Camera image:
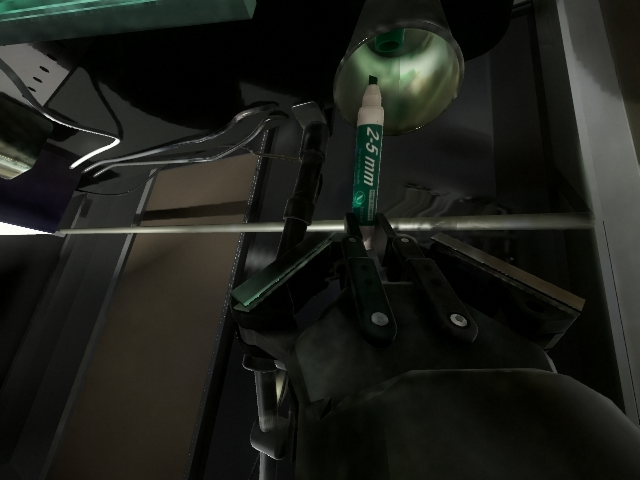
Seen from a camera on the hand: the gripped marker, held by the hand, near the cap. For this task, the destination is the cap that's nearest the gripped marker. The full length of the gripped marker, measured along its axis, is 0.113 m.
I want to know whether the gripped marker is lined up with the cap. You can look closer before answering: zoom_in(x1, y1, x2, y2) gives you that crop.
zoom_in(330, 30, 460, 160)
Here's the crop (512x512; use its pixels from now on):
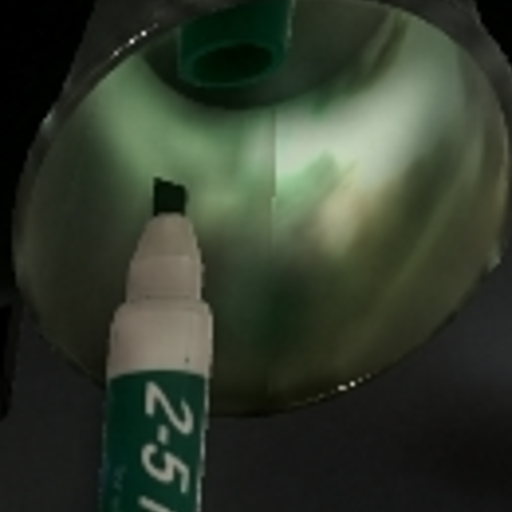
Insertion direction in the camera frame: [-0.01, -0.95, -0.31]
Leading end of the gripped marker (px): (167, 178)
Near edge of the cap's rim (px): (233, 44)
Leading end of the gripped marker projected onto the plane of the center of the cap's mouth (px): (173, 71)
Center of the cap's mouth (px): (231, 64)
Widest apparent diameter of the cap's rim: 84 px
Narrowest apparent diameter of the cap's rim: 37 px
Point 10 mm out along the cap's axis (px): (226, 140)
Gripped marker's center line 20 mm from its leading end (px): (158, 314)
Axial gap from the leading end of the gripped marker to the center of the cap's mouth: 14 mm
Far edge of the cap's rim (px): (229, 82)

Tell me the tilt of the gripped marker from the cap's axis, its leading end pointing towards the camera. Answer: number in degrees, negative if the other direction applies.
-6

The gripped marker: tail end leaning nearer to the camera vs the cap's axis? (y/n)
Yes
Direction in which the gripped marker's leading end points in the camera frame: [0.03, -0.98, -0.21]
